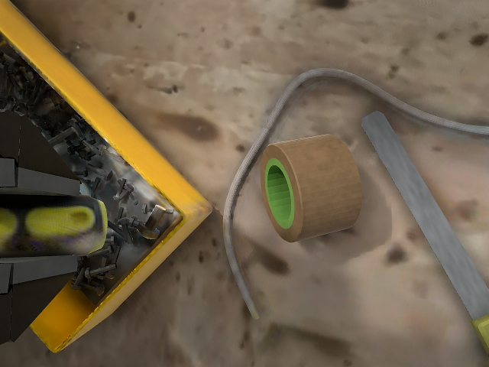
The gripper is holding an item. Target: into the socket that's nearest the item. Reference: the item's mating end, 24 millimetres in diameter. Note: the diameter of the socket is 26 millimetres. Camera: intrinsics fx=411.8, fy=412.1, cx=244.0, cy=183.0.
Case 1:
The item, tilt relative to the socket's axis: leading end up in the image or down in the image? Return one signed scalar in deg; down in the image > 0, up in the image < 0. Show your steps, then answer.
Leading end at [103, 224]
30 mm back along its center line: [19, 225]
If it were straight, that would be at [22, 241]
The difference has a component of 15.4 px up in the image
At about 2.69 px/mm, that's 15.4 / 2.69 = 5.7 mm
Its back end leans asin(5.7 / 30) = 11° that way, so its leading end points down in the image
=> 11
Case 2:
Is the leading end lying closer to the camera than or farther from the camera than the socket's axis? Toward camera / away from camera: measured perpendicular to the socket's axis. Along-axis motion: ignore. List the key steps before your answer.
Leading end at [103, 224], socket at [278, 193]
Gap along the axis ≈ 75.5 mm
Pushed straight in, it lands at [275, 189]
Its miss has a component of 2.4 px farther from the camera
Scale that way ≈ 0.8 px/mm
Offset = 2.4 / 0.8 = 3.0 mm
=> Farther
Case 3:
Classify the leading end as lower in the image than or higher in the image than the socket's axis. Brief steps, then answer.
Leading end at [103, 224], socket at [278, 193]
Gap along the axis ≈ 75.5 mm
Pushed straight in, it lands at [275, 189]
Its miss has a component of 4.9 px up in the image
Scale that way ≈ 2.21 px/mm
Offset = 4.9 / 2.21 = 2.2 mm
=> Higher
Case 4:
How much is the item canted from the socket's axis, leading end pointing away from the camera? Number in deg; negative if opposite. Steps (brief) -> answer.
If it were straight, the item would be seen about 93° from end-on
It's seen about 73° from end-on
Its back end leans 93 - 73 = 20° closer to the camera, so its leading end points farther from the camera
=> 20
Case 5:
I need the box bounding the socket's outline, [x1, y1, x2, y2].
[267, 165, 291, 222]
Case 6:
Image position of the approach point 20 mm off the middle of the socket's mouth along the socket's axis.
[236, 202]
